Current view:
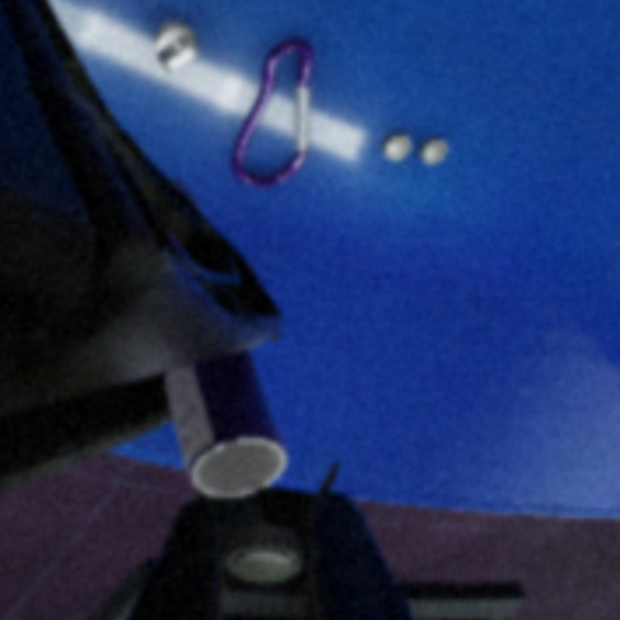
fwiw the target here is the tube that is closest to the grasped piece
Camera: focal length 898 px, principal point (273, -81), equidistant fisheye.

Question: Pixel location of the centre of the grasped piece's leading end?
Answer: (264, 544)
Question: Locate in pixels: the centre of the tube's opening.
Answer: (239, 468)
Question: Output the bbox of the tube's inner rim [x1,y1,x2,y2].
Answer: [197, 441, 280, 492]
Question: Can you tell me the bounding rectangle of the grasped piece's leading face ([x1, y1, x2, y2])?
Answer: [225, 523, 302, 563]
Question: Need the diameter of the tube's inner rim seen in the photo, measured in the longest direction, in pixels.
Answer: 85
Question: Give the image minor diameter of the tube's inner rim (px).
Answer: 48
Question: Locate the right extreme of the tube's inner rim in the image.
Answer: (280, 457)
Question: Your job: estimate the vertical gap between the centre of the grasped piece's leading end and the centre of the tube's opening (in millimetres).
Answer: 13.2
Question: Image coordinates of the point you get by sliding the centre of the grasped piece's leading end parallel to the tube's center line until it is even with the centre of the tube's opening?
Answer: (238, 461)
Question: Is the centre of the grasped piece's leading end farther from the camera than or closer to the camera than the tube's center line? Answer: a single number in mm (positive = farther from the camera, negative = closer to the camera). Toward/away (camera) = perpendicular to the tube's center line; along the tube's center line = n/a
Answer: -1.5
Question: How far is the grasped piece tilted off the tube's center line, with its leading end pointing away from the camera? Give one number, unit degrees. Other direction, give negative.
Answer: 4
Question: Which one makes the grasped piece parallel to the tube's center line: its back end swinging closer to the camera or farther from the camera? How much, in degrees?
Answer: 4° farther
